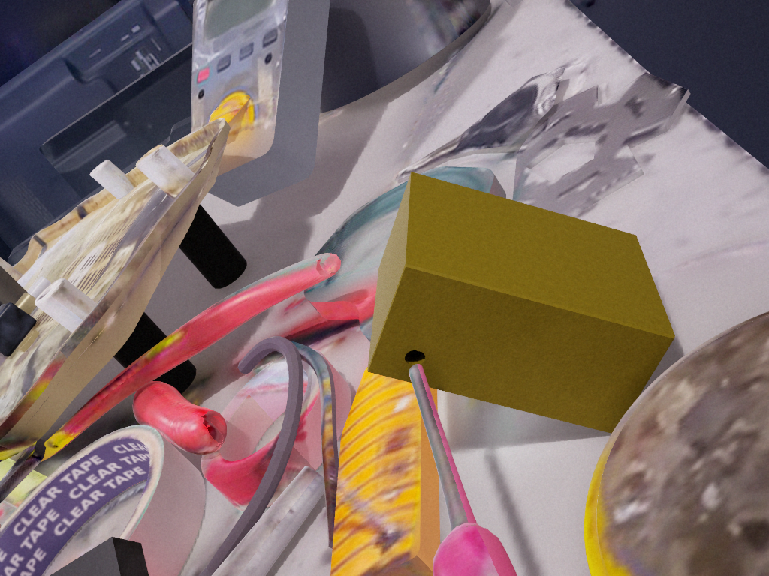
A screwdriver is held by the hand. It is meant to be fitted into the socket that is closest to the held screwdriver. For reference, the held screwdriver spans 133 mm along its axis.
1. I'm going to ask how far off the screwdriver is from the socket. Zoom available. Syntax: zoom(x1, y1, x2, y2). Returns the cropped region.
zoom(340, 350, 480, 490)
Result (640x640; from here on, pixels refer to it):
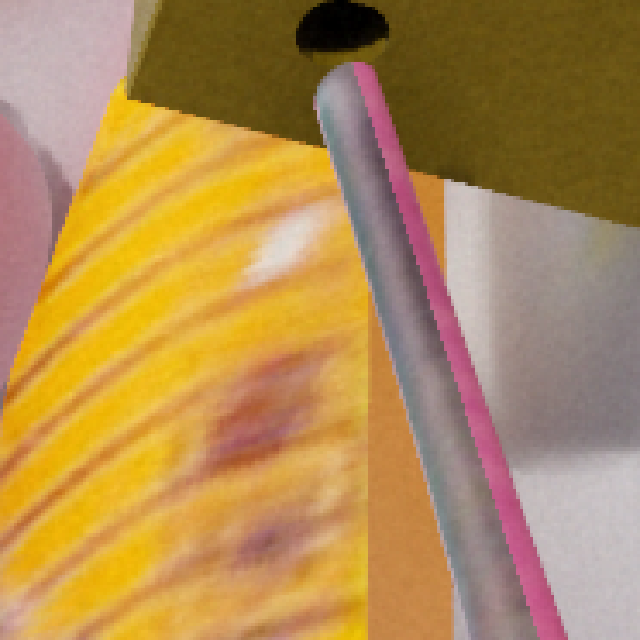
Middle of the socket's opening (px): (342, 34)
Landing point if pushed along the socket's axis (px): (347, 30)
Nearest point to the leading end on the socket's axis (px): (340, 93)
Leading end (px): (345, 90)
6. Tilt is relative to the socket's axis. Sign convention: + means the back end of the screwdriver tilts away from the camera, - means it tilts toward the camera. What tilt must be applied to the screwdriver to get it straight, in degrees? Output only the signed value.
+4
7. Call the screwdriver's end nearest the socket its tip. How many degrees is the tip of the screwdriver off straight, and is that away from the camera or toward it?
4°, away from the camera
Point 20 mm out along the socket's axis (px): (333, 282)
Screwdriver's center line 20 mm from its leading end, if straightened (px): (336, 347)
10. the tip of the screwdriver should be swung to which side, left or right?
right
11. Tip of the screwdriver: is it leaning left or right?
Left.
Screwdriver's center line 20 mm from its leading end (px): (428, 323)
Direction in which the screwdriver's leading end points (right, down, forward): [-0.18, -0.49, 0.85]
